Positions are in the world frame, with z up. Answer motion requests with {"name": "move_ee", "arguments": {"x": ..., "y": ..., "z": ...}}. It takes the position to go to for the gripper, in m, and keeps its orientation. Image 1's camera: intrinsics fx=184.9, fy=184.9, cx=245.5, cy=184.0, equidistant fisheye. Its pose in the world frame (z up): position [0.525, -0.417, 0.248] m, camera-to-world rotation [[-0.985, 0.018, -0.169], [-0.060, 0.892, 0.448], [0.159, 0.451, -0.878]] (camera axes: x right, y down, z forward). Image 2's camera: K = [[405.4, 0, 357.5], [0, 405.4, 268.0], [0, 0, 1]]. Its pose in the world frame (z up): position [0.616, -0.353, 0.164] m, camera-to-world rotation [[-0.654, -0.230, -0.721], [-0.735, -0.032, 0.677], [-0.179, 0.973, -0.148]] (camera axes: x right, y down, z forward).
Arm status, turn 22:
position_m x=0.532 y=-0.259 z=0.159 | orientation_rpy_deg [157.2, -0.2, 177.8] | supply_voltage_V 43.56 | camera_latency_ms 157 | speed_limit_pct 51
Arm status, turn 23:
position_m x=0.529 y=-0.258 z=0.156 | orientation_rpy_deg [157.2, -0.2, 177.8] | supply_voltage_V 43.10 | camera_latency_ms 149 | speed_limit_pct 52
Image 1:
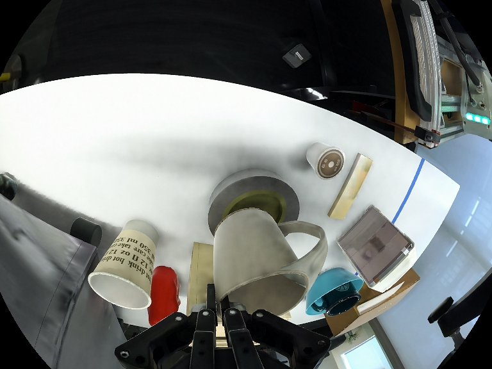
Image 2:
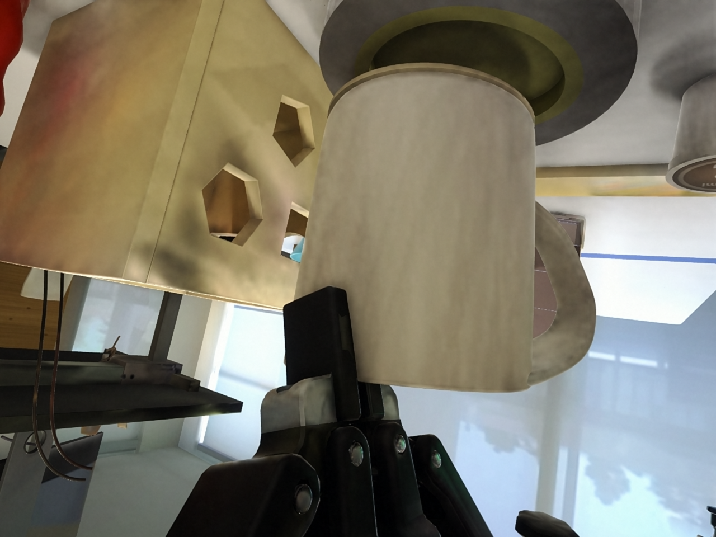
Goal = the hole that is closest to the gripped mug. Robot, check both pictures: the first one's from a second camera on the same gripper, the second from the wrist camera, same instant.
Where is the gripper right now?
x=0.529 y=-0.258 z=0.156
